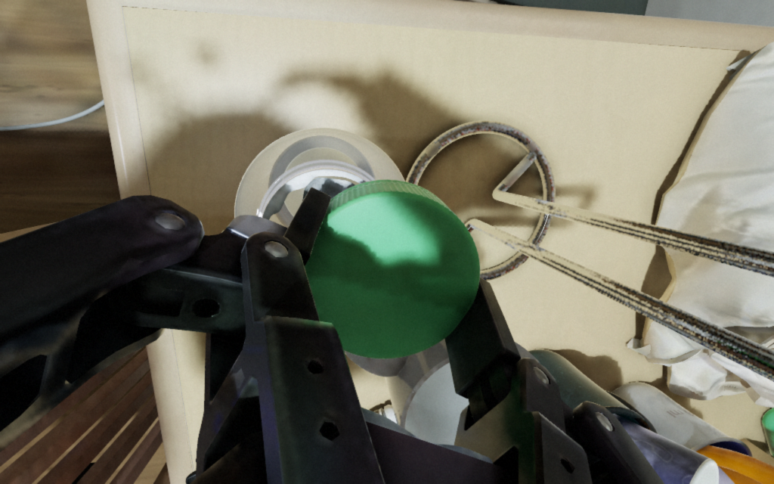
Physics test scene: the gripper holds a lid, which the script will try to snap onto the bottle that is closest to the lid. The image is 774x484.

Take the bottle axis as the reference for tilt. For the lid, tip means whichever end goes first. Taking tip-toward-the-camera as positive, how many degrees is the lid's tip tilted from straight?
4 degrees
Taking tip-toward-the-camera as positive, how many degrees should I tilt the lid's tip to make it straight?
-4 degrees
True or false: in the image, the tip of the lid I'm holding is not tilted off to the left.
True
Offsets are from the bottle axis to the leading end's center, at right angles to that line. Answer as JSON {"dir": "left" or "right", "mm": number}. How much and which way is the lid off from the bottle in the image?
{"dir": "right", "mm": 15.9}
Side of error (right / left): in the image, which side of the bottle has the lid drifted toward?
Right
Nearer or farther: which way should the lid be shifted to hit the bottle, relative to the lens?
Nearer
